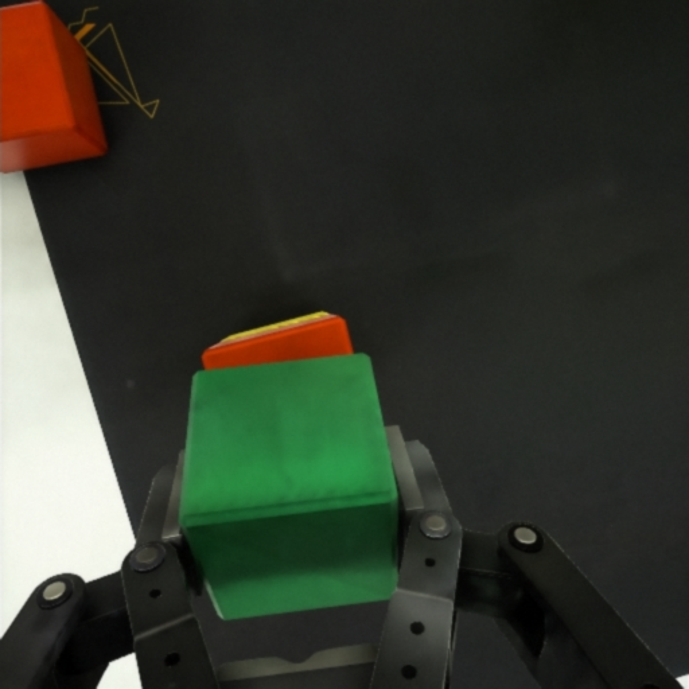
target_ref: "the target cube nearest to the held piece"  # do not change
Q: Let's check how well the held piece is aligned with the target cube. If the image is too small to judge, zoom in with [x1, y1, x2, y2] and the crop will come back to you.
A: [50, 210, 460, 620]
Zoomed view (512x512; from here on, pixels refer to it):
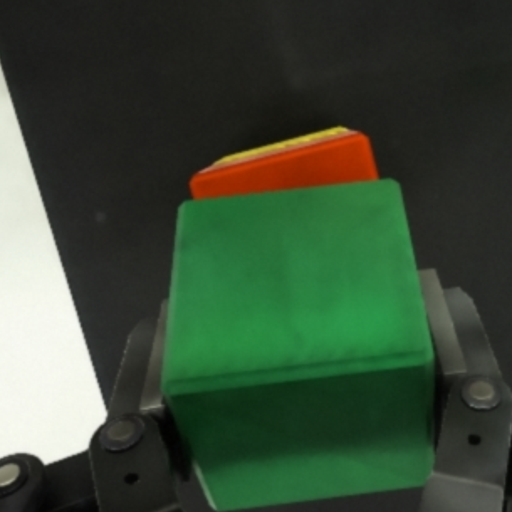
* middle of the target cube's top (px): (300, 242)
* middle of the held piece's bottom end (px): (300, 257)
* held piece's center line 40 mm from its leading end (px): (308, 401)
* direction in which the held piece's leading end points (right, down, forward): [-0.10, -0.66, 0.74]
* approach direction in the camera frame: [-0.08, -0.07, 0.99]
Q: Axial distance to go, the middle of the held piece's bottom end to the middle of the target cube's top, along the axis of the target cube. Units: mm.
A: Hard to tell from nearly end-on: roughly 1 to 24 mm. A look from the side would settle it.
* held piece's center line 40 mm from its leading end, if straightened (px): (301, 294)
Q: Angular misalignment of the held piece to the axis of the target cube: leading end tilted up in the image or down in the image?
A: up
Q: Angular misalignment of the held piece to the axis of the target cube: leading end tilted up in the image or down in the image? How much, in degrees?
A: up, 37 degrees
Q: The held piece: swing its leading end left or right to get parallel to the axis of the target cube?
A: right
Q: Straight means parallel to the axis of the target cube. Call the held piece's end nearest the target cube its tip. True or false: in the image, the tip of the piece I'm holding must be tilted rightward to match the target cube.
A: True
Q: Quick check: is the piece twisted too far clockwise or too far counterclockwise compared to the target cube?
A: clockwise
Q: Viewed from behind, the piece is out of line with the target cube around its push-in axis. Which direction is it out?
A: Clockwise
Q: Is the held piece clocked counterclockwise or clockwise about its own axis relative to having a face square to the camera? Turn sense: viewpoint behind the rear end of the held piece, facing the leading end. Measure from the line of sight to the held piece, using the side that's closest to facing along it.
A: counterclockwise
